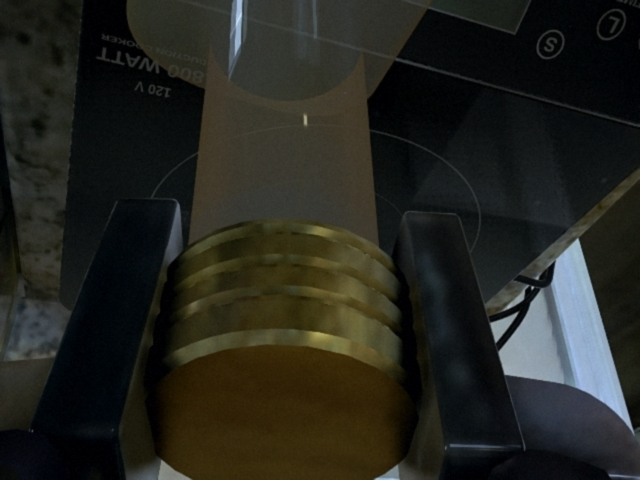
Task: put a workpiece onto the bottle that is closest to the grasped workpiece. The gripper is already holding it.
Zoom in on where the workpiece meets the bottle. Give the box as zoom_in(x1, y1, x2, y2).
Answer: zoom_in(70, 100, 450, 480)
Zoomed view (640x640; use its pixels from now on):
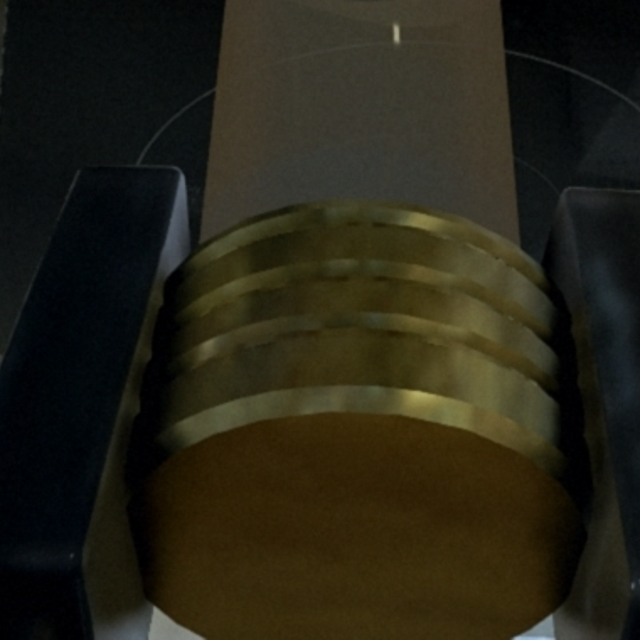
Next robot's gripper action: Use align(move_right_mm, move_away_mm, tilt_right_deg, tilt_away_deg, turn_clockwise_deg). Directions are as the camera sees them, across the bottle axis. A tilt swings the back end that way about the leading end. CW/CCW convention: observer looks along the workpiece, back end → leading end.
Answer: align(-0.3, 0.5, 1, 13, 0)
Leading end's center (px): [363, 357]
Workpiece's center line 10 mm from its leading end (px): [358, 471]
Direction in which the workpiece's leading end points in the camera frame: [0.00, -0.68, 0.74]
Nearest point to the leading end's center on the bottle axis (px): [358, 360]
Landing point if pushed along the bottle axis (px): [364, 284]
